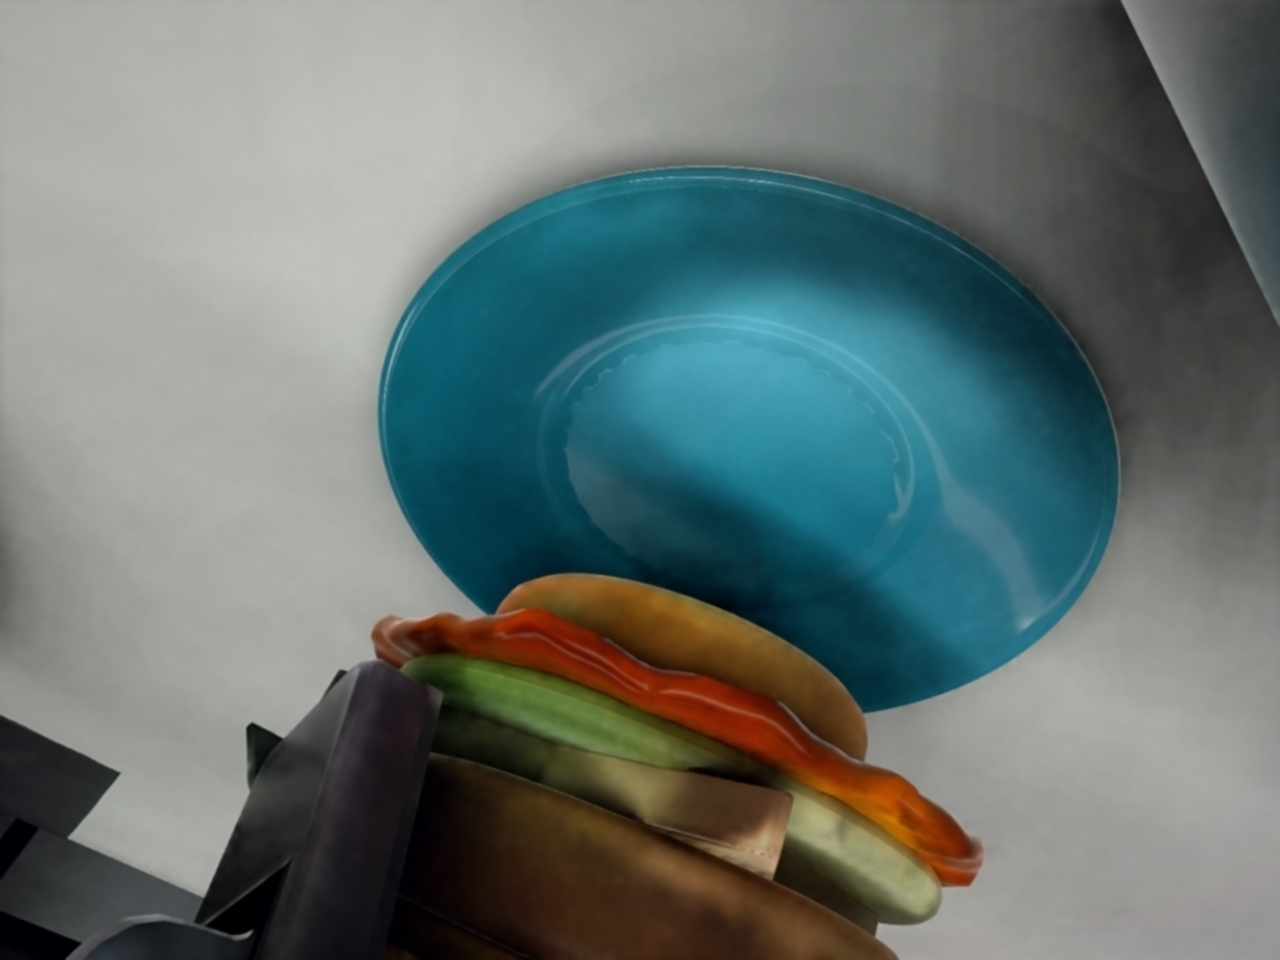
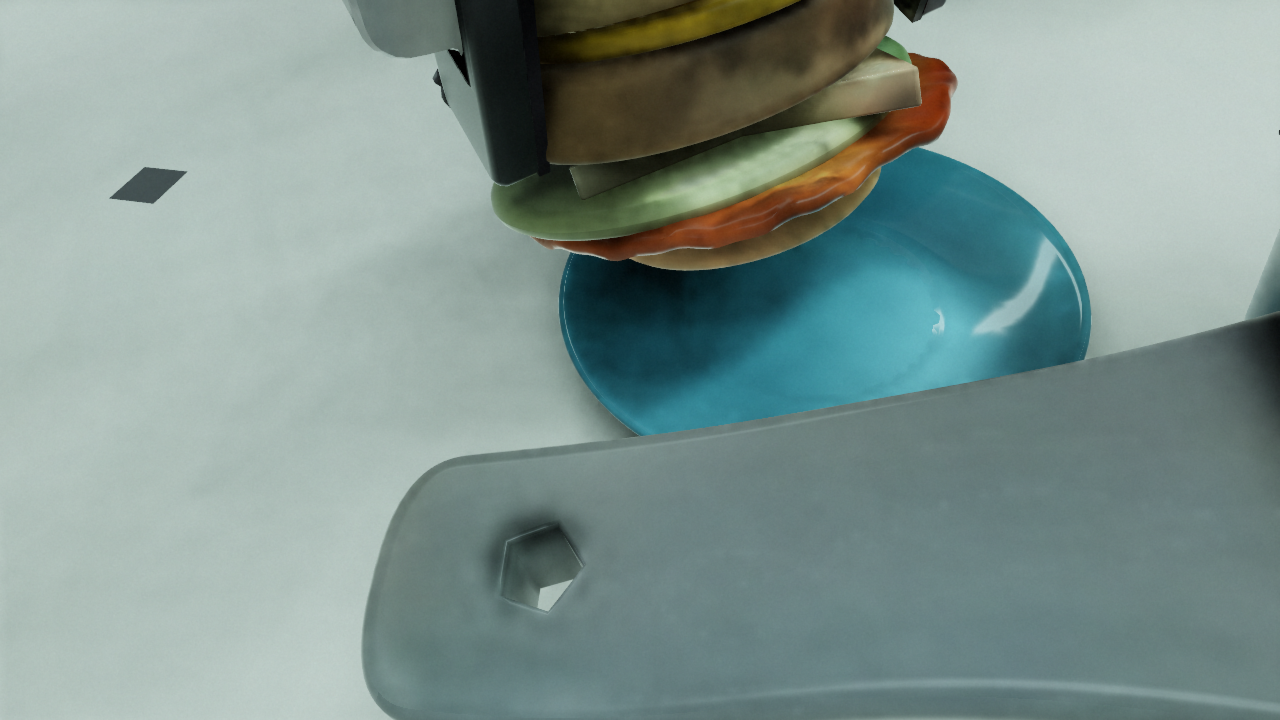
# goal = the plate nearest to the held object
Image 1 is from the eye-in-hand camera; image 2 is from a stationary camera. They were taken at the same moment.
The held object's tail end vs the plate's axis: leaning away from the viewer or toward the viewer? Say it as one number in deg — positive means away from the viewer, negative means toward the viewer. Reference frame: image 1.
15
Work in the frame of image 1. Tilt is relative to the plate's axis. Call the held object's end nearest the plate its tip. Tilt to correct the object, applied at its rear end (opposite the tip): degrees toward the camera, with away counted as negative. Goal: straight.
15°
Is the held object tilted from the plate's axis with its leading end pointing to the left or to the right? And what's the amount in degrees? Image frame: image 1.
Right, 7°
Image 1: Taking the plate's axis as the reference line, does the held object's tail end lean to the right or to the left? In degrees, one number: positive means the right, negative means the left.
-7
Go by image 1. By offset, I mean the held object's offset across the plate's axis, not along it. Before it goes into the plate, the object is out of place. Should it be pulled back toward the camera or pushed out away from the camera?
Pulled back
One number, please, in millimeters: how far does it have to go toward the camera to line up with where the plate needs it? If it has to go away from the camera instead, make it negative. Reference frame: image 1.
+13 mm
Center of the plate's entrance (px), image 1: [717, 524]
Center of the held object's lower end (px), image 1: [683, 660]
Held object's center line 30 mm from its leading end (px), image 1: [605, 884]
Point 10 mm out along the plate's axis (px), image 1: [706, 578]
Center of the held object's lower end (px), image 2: [743, 203]
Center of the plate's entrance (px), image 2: [808, 275]
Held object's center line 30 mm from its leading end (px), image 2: [703, 45]
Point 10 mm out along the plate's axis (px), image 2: [811, 234]
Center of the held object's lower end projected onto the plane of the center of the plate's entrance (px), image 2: [743, 261]
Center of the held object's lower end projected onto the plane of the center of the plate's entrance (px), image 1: [700, 582]
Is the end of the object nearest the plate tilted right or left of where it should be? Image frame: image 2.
right
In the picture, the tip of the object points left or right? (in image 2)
right
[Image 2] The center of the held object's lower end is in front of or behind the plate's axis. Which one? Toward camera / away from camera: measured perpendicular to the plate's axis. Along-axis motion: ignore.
Behind
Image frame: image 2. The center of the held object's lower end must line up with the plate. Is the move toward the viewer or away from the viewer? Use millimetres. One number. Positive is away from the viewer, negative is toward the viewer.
-4
